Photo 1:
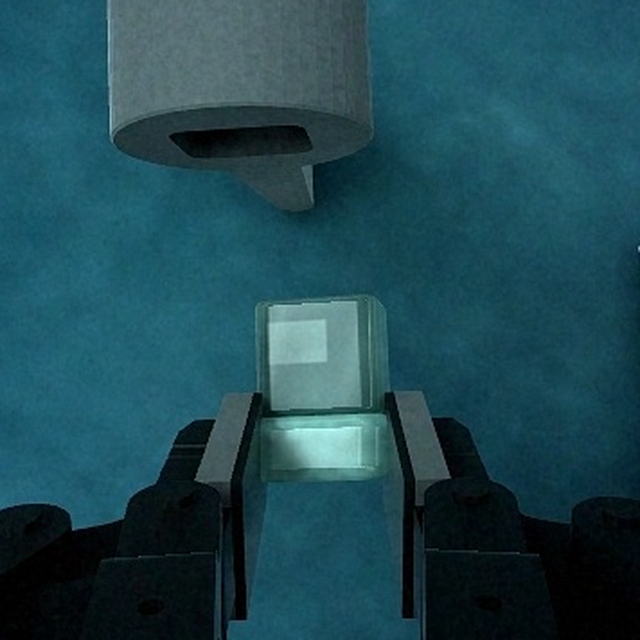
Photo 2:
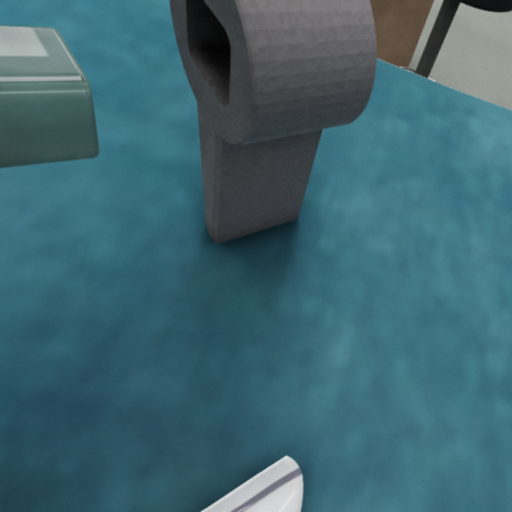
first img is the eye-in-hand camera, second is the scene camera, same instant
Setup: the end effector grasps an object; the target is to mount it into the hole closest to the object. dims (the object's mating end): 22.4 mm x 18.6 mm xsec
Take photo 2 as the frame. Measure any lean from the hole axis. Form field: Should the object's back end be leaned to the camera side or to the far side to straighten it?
The back end should be leaned 3.3° to the far side.

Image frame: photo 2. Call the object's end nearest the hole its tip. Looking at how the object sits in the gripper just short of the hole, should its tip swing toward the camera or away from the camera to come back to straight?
Its tip should swing 3.3° toward the camera.

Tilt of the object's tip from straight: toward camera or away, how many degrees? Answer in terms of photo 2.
Away, 3.3°

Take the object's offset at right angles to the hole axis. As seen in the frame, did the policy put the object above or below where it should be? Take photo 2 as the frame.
Below

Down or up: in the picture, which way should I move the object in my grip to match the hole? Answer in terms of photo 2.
up

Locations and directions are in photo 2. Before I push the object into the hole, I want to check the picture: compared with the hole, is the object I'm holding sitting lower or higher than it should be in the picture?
lower

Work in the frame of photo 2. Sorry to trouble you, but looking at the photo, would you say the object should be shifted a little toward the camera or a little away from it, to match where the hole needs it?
away

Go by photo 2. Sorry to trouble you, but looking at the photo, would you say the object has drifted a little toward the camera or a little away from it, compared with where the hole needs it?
toward

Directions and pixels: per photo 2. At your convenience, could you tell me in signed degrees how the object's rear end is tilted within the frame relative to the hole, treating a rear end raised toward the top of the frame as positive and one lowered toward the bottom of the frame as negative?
+4.6°
